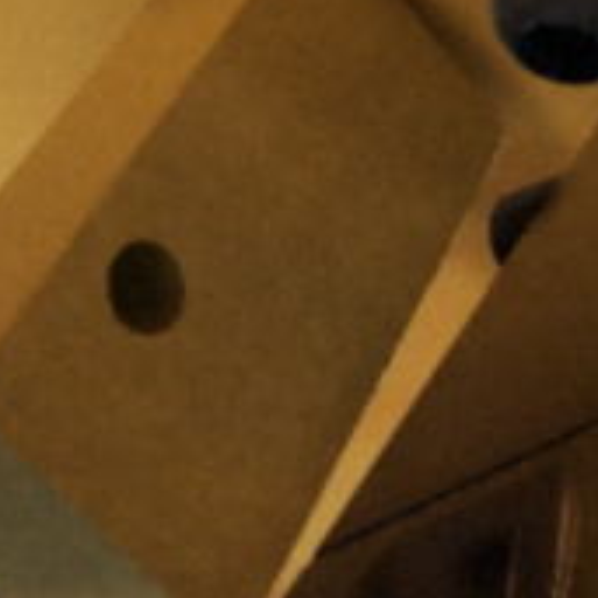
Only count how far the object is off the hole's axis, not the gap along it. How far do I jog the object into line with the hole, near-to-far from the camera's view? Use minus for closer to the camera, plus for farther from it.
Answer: +4 mm
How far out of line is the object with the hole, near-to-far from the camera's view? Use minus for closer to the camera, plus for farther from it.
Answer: -4 mm
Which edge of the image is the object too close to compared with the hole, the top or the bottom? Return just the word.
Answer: bottom
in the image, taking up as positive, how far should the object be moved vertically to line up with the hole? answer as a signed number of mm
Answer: +4 mm
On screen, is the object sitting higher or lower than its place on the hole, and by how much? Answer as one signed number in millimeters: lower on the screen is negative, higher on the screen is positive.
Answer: -4 mm
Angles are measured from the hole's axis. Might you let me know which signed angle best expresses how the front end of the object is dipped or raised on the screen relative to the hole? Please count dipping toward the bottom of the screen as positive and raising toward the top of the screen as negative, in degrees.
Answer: +5°
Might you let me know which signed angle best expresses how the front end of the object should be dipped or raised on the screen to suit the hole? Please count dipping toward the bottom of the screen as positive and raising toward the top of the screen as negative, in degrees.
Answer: -5°
